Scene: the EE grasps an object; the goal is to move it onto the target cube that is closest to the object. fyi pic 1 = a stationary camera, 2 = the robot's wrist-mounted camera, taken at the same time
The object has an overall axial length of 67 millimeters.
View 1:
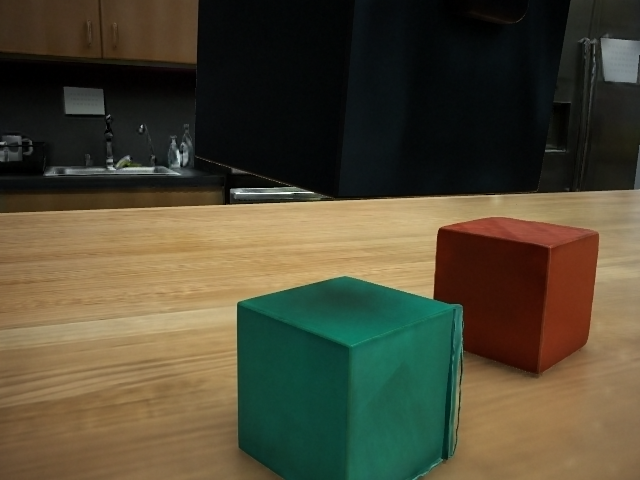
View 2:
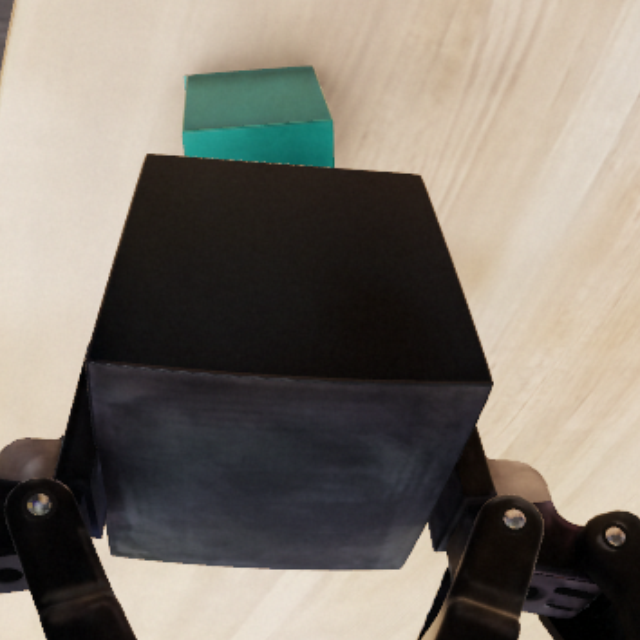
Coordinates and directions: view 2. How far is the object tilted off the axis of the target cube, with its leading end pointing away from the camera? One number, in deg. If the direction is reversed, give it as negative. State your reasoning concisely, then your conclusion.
Leading end at (271, 272)
50 mm back along its center line: (273, 424)
If it were straight, that would be at (289, 419)
The difference has a component of 3.0 px away from the camera
At about 3.08 px/mm, that's 3.0 / 3.08 = 1.0 mm
Its tail end leans asin(1.0 / 50) = 1° that way, so its leading end points toward the camera
Answer: -1
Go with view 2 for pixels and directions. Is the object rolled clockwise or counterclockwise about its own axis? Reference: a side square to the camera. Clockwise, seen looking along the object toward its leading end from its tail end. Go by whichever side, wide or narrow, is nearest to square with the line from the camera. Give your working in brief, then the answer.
Across its leading end, its midline runs from (144, 262) to (395, 279)
Square to the camera, that would run from (145, 272) to (397, 269)
So it's rolled about 6° clockwise
Answer: clockwise
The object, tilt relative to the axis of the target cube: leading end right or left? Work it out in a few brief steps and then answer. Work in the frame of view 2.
Leading end at (271, 272)
50 mm back along its center line: (273, 424)
If it were straight, that would be at (289, 419)
The difference has a component of 17.0 px left
At about 4.93 px/mm, that's 17.0 / 4.93 = 3.4 mm
Its tail end leans asin(3.4 / 50) = 4° that way, so its leading end points right
Answer: right
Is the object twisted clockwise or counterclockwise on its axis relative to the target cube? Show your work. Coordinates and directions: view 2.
Across its leading end, its midline runs from (144, 262) to (395, 279)
Matched to the target cube, that would run from (146, 276) to (398, 265)
So it's rolled about 8° clockwise
Answer: clockwise
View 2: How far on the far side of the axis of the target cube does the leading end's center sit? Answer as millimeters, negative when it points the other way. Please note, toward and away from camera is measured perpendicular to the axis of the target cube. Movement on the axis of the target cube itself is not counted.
2.4
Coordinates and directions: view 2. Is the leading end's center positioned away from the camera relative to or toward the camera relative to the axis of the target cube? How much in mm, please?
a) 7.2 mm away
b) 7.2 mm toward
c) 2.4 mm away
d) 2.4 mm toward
c
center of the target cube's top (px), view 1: (349, 302)
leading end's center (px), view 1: (358, 174)
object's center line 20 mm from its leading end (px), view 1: (366, 97)
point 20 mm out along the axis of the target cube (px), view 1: (351, 232)
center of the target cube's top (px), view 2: (262, 194)
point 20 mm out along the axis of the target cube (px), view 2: (266, 231)
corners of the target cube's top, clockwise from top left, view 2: (179, 131), (335, 118), (335, 249), (196, 260)
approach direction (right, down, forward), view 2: [-0.06, -0.46, 0.88]
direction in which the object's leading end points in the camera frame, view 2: [0.00, -0.49, 0.87]
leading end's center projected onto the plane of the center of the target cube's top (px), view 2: (263, 200)
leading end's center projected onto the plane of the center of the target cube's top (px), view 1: (354, 301)
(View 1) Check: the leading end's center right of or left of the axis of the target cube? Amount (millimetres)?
1.6 mm right
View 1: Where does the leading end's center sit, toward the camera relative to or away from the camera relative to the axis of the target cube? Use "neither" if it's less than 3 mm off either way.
neither
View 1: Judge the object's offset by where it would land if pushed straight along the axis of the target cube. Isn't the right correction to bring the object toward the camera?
Yes
